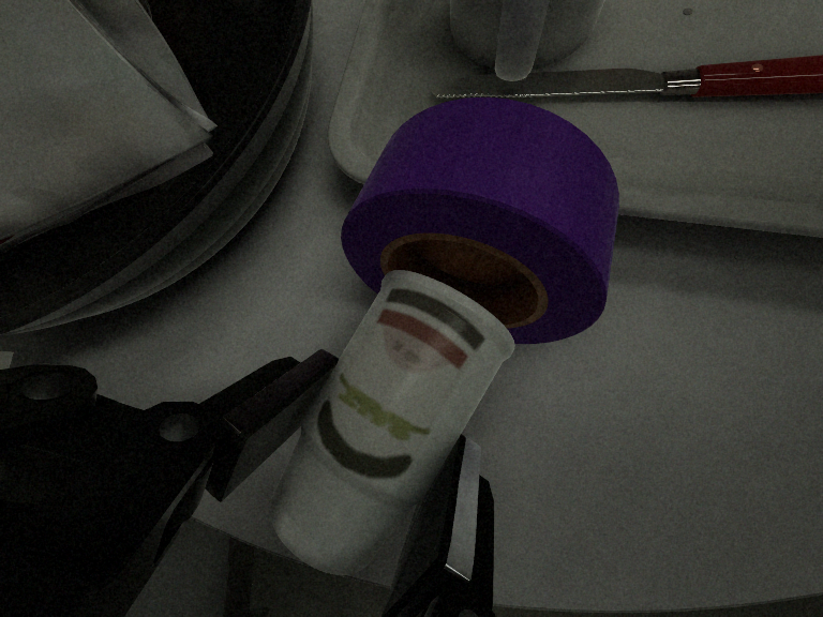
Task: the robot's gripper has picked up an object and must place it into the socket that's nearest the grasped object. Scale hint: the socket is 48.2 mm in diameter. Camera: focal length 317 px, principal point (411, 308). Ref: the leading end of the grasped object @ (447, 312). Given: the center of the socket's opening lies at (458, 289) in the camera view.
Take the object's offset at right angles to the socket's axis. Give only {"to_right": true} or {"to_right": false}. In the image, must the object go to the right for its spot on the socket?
{"to_right": true}
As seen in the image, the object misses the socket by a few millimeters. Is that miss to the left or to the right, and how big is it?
To the left, 0.7 mm
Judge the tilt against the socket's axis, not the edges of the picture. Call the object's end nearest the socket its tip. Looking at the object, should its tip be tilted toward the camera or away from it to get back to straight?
away
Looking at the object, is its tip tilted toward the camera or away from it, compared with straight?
toward
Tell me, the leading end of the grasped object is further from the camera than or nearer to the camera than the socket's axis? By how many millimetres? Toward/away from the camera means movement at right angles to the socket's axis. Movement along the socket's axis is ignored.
further, 0.5 mm
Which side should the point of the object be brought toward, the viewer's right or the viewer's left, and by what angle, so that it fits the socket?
The viewer's left, 11.0°
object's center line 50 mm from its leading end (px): (358, 463)
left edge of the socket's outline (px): (387, 266)
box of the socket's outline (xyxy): [388, 240, 538, 325]
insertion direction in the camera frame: [0.34, -0.86, 0.37]
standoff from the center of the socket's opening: 8.5 mm
